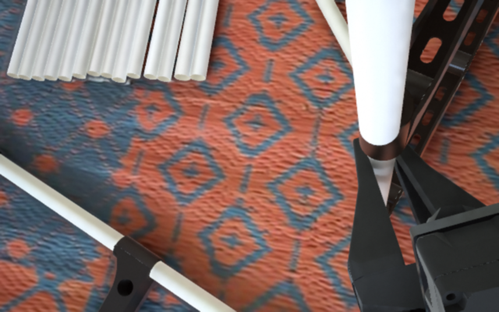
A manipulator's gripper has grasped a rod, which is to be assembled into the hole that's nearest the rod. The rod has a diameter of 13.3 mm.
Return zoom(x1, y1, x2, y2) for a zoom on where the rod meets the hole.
zoom(300, 60, 450, 210)
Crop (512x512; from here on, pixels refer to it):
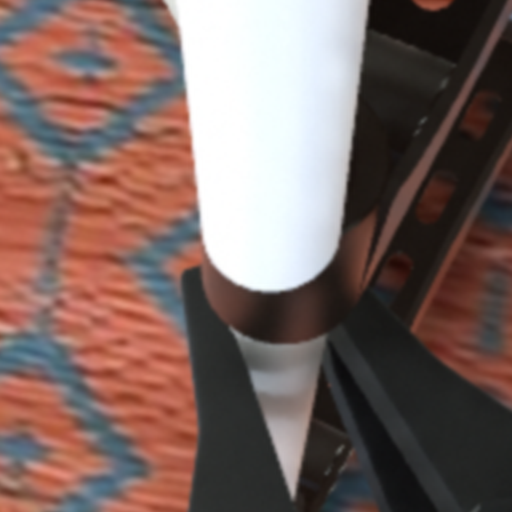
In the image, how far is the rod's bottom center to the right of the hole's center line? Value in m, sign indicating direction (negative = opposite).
-0.0017
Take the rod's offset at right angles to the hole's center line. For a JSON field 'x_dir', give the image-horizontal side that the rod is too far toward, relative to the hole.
left
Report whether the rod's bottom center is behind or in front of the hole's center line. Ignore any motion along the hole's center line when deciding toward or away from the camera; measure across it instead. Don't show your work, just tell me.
In front
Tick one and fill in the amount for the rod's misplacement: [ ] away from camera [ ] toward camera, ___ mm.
Toward camera, 10.1 mm
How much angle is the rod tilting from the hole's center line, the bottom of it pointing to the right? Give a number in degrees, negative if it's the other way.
1
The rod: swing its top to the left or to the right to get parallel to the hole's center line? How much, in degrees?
1° right
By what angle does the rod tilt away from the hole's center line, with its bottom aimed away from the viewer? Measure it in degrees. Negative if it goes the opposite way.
1
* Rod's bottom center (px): [270, 227]
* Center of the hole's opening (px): [294, 158]
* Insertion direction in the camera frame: [0.21, 0.29, 0.93]
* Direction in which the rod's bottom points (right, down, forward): [0.23, 0.27, 0.93]
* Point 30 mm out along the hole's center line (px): [306, 30]
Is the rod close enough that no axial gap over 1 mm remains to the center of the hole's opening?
No
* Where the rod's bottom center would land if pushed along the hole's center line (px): [269, 248]
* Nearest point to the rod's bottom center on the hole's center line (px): [296, 134]
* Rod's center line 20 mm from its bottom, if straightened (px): [276, 151]
